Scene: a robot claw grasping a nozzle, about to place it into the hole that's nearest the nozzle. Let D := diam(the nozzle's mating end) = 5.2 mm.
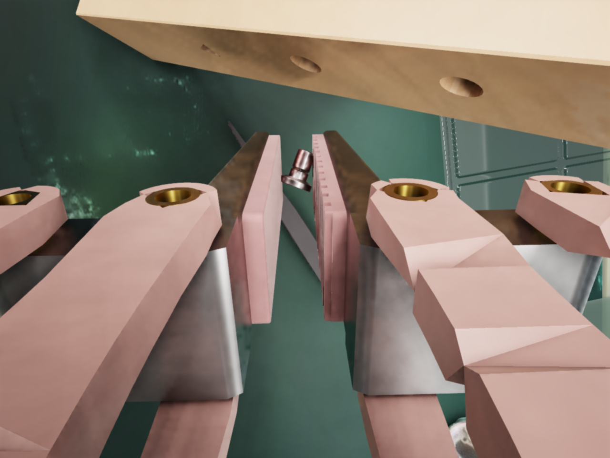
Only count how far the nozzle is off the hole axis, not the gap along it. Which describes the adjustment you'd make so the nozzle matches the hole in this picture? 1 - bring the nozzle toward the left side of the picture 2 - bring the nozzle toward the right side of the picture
1

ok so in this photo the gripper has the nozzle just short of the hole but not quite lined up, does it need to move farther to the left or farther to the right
farther to the left

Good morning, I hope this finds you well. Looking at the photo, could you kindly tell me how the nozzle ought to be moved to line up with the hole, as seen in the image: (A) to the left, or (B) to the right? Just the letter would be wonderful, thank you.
A

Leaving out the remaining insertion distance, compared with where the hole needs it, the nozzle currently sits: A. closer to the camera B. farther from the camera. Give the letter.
A
